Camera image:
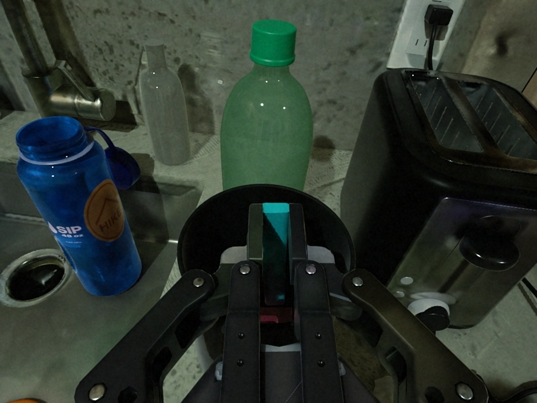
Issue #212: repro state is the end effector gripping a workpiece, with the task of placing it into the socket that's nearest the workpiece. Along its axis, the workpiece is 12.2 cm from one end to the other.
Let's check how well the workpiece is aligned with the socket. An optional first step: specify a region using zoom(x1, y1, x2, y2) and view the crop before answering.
zoom(220, 240, 330, 350)
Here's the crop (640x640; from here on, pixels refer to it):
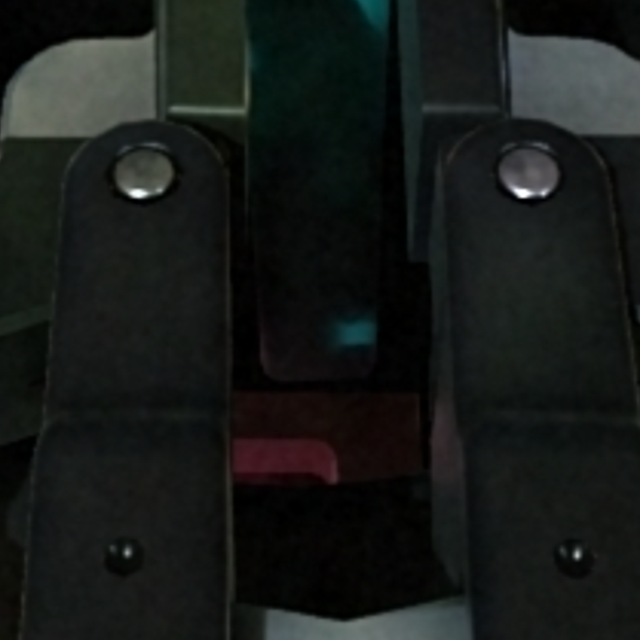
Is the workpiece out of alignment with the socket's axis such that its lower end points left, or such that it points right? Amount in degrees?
Right, 2 deg
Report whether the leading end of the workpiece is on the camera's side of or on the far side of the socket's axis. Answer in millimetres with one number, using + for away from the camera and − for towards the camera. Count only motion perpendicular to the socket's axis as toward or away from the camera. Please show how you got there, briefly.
Lower end at (318, 353), socket at (275, 471)
Gap along the axis ≈ 29.0 mm
Pushed straight in, it lands at (307, 452)
Its miss has a component of 22.4 px away from the camera
Scale that way ≈ 6.38 px/mm
Offset = 22.4 / 6.38 = 3.5 mm
Answer: 3.5
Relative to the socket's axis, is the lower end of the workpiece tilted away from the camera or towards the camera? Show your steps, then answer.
Lower end at (318, 353)
50 mm back along its center line: (320, 187)
If it were straight, that would be at (343, 142)
The difference has a component of 45.2 px towards the camera
At about 6.99 px/mm, that's 45.2 / 6.99 = 6.5 mm
Its top leans asin(6.5 / 50) = 7° that way, so its lower end points away from the camera
Answer: Away
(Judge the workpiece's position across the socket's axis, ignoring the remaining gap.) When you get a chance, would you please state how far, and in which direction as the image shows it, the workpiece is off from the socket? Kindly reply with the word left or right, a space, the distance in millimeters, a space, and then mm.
right 4.3 mm
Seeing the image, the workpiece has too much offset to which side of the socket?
The right
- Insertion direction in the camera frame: [-0.05, 0.72, 0.69]
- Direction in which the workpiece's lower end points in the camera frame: [0.01, 0.63, 0.78]
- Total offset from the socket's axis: 5.6 mm
